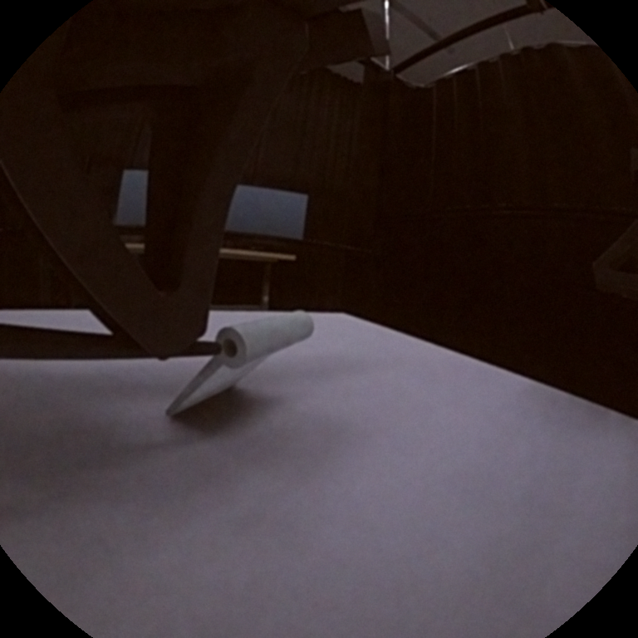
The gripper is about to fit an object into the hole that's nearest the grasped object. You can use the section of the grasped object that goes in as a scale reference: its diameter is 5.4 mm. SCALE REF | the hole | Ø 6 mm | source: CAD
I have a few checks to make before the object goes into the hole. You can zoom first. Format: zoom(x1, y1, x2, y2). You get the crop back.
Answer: zoom(160, 310, 260, 410)
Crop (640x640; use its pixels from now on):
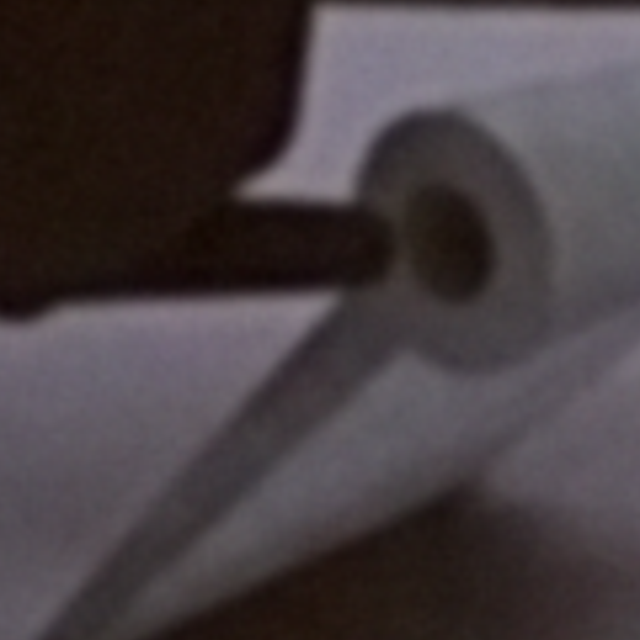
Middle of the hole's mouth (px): (447, 244)
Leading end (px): (386, 246)
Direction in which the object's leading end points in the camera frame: [0.45, 0.08, 0.89]
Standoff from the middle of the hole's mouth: 4.0 mm
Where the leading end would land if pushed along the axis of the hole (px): (443, 229)
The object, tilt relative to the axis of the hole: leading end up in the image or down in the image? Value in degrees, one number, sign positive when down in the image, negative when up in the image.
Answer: 12
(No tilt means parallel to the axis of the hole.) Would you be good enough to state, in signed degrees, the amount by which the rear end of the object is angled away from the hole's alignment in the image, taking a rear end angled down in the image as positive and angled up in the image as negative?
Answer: -12°
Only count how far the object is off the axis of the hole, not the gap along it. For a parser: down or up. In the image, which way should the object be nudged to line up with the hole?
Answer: down
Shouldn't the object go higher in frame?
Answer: No
